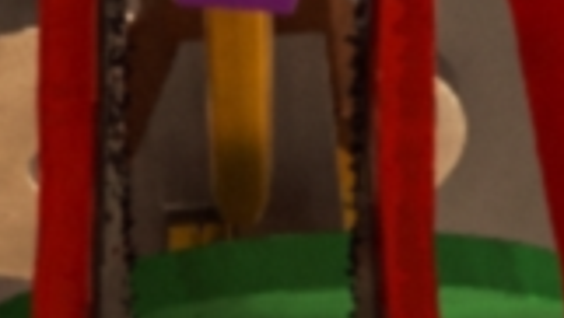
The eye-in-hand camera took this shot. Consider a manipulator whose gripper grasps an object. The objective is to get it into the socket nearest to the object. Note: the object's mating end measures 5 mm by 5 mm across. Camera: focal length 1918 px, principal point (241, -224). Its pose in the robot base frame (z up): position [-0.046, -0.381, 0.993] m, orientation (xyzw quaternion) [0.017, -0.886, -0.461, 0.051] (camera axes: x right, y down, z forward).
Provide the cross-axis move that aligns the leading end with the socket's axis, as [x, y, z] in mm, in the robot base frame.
[4.0, 0.3, 1.7]
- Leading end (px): (242, 204)
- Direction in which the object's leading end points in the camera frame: [0.01, 0.68, 0.74]
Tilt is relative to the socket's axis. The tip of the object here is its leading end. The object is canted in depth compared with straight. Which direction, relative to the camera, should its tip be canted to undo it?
Away from the camera
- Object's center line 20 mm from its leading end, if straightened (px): (244, 110)
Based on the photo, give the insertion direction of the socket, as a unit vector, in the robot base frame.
[-0.07, 1.00, 0.00]
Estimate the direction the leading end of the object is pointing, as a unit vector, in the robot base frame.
[-0.08, 0.99, 0.13]
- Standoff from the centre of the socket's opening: 2.5 mm
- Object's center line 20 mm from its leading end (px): (239, 81)
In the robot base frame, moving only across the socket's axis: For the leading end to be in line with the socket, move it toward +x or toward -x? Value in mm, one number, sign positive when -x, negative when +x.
-4.0
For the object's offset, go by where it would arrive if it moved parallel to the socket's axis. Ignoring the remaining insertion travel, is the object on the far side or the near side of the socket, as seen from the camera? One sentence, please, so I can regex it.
It is on the far side.
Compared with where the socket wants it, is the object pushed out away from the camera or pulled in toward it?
Pushed out
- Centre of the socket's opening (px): (199, 236)
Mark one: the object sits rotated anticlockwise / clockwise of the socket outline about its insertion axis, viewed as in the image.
clockwise
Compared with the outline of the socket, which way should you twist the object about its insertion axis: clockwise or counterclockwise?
Twist it counterclockwise.
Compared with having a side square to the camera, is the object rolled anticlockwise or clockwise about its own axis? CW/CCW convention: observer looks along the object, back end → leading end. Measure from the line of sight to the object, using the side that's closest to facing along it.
Clockwise
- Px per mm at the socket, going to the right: 11.0
